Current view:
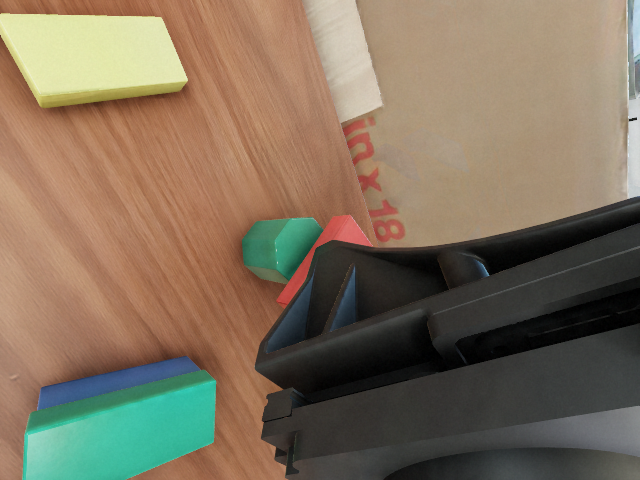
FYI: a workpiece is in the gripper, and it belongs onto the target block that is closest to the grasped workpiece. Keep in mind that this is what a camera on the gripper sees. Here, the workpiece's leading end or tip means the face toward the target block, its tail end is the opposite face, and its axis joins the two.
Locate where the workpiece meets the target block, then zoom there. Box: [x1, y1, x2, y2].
[210, 200, 390, 380]
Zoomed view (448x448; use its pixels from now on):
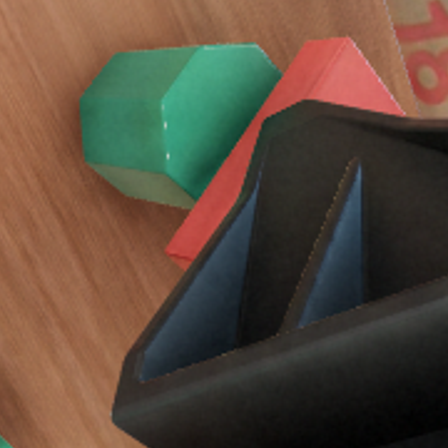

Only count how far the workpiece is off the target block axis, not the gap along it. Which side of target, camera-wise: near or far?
Far.

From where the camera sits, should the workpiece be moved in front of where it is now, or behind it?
in front

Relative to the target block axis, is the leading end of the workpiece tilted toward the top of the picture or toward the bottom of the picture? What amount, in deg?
1° down

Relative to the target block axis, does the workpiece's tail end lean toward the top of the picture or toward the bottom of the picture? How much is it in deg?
1° up

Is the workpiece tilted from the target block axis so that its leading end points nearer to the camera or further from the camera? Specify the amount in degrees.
0°

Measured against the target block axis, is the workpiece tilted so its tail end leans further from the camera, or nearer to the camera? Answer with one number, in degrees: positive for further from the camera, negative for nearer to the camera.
0

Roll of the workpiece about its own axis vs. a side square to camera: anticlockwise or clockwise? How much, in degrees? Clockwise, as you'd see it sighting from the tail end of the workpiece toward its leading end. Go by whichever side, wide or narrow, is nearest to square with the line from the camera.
33° clockwise

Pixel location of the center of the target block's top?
(235, 126)

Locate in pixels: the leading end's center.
(275, 176)

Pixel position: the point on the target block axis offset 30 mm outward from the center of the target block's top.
(328, 133)

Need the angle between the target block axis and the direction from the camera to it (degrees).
38

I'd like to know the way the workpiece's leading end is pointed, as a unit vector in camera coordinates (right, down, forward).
[-0.66, 0.00, 0.75]

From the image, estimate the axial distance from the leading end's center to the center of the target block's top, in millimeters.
4.5

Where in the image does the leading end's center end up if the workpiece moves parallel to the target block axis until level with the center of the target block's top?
(263, 174)

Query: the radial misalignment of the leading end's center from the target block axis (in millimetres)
14.2
